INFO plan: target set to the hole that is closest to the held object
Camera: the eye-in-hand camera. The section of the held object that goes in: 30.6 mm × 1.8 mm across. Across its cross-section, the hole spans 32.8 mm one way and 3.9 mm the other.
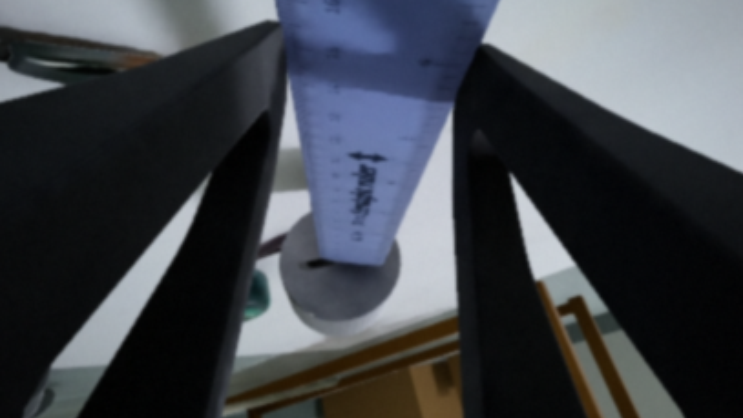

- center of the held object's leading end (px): [351, 261]
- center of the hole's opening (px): [340, 258]
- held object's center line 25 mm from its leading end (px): [353, 249]
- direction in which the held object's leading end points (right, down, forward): [-0.07, 0.41, 0.91]
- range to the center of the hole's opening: 22.1 cm
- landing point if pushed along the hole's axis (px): [351, 262]
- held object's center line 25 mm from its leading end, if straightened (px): [353, 243]

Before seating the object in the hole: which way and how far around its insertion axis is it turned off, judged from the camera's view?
clockwise 20°

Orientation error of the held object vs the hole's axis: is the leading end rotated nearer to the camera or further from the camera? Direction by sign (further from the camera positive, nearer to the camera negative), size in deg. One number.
6

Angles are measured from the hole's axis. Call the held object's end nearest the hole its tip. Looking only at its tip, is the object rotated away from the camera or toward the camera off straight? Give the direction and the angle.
Away from the camera, 6°
